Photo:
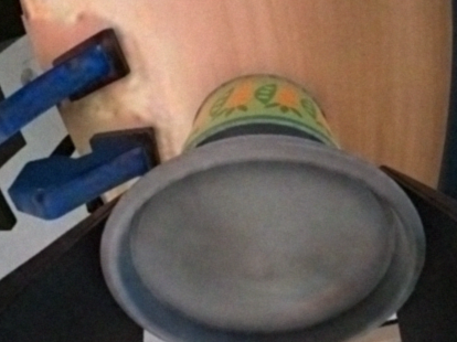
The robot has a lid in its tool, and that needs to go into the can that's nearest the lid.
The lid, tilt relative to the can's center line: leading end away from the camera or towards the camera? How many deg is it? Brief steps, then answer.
Leading end at [263, 262]
10 mm back along its center line: [264, 300]
If it were straight, that would be at [264, 300]
The difference has a component of 0.5 px towards the camera
At about 2.83 px/mm, that's 0.5 / 2.83 = 0.2 mm
Its tail end leans asin(0.2 / 10) = 1° that way, so its leading end points away from the camera
Answer: away, 1°

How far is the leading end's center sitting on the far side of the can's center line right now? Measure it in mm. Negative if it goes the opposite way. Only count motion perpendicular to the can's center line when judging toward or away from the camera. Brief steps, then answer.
Leading end at [263, 262], can at [261, 210]
Gap along the axis ≈ 33.0 mm
Pushed straight in, it lands at [261, 180]
Its miss has a component of 30.6 px towards the camera
Scale that way ≈ 2.57 px/mm
Offset = 30.6 / 2.57 = 11.9 mm
Answer: -11.9

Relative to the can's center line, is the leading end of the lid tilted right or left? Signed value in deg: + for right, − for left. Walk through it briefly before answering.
Leading end at [263, 262]
10 mm back along its center line: [264, 300]
If it were straight, that would be at [264, 300]
The difference has a component of 0.5 px right
At about 5.12 px/mm, that's 0.5 / 5.12 = 0.1 mm
Its tail end leans asin(0.1 / 10) = 1° that way, so its leading end points left
Answer: -1

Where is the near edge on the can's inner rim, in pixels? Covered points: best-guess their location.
[259, 122]

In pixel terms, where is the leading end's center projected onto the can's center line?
[263, 294]
